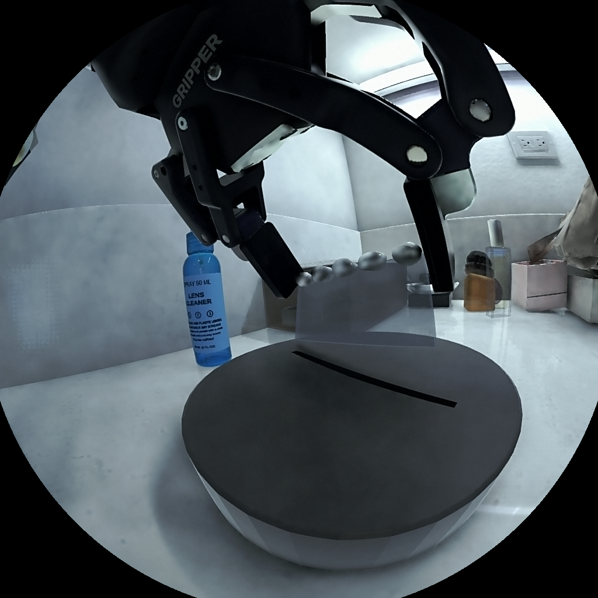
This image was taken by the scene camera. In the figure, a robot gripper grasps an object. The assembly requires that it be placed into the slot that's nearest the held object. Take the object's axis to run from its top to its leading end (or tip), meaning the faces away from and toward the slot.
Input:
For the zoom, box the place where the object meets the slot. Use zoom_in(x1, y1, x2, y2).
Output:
zoom_in(260, 150, 550, 440)
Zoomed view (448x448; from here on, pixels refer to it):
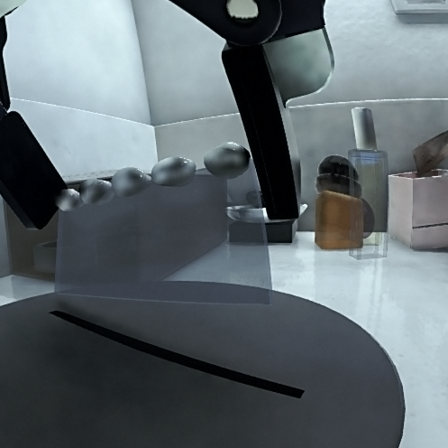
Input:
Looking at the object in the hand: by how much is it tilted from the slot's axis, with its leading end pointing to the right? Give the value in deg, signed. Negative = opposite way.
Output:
0
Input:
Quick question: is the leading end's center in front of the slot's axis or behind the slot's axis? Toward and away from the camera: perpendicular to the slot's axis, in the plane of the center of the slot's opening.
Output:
behind
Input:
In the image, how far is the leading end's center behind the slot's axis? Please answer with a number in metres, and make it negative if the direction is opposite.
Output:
0.015
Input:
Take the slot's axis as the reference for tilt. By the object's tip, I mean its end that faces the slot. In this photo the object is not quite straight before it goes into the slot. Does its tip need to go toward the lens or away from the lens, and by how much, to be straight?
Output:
Away from the lens, 11°
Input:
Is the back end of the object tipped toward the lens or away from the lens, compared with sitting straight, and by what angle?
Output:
Away from the lens, 11°
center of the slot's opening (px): (143, 346)
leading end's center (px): (135, 300)
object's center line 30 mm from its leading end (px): (129, 190)
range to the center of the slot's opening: 8.1 cm
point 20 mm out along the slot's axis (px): (140, 263)
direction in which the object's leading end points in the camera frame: [0.05, 1.00, -0.08]
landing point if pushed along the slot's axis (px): (136, 323)
